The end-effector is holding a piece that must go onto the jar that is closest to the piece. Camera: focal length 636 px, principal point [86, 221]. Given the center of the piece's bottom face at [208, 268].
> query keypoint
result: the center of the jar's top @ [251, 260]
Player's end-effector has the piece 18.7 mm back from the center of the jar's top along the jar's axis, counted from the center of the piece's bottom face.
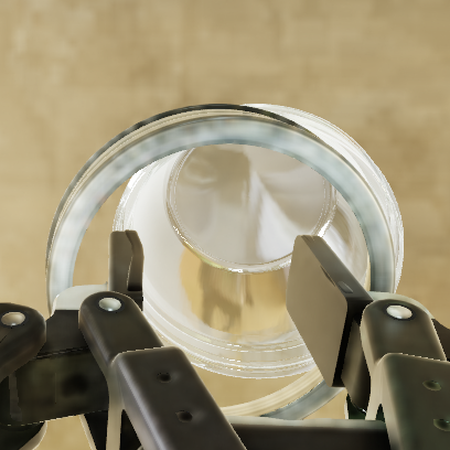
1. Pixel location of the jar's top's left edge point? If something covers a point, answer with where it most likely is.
[113, 255]
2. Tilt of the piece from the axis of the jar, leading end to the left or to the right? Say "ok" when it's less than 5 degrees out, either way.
Left
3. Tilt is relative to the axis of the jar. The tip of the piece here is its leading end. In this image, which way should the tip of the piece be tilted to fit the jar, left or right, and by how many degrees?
Right, 12 degrees
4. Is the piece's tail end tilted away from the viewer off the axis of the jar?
No
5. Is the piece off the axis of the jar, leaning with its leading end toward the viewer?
No
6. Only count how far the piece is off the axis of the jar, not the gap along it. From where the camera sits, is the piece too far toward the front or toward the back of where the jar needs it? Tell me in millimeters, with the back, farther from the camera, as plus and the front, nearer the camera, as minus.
-5.3 mm
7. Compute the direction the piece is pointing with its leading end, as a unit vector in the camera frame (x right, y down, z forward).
[0.02, -0.27, 0.96]
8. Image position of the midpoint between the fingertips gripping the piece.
[209, 263]
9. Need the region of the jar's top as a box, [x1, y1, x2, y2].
[114, 123, 403, 379]
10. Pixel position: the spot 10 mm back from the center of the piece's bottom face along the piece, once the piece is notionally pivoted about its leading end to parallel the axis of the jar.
[206, 284]
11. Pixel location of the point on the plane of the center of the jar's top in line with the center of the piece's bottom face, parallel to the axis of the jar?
[211, 242]
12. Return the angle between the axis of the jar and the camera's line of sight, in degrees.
24
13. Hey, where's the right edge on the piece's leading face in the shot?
[373, 263]
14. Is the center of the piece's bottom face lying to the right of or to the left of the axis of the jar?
Left
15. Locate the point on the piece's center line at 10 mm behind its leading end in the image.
[215, 281]
